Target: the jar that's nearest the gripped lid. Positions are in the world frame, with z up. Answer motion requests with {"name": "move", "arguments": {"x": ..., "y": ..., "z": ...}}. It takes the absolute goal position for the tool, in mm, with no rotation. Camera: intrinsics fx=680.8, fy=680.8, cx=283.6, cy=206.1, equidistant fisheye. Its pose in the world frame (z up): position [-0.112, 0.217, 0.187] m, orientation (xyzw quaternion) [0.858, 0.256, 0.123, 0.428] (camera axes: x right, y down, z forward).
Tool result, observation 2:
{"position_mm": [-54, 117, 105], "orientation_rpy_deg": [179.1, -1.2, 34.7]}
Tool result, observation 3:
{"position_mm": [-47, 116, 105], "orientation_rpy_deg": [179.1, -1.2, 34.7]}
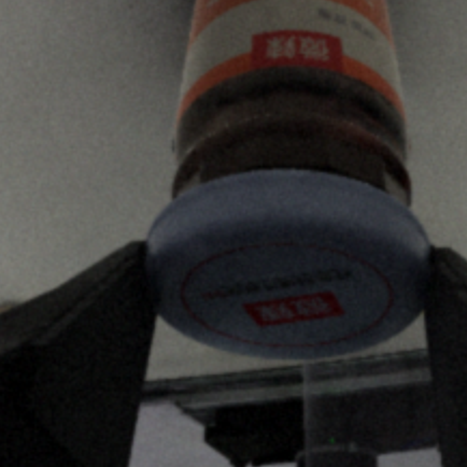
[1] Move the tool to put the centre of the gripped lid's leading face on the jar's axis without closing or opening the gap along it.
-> {"name": "move", "arguments": {"x": -43, "y": 112, "z": 105}}
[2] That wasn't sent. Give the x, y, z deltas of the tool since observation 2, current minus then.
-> [7, -1, 0]
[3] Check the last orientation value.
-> [179.1, -1.2, 34.7]
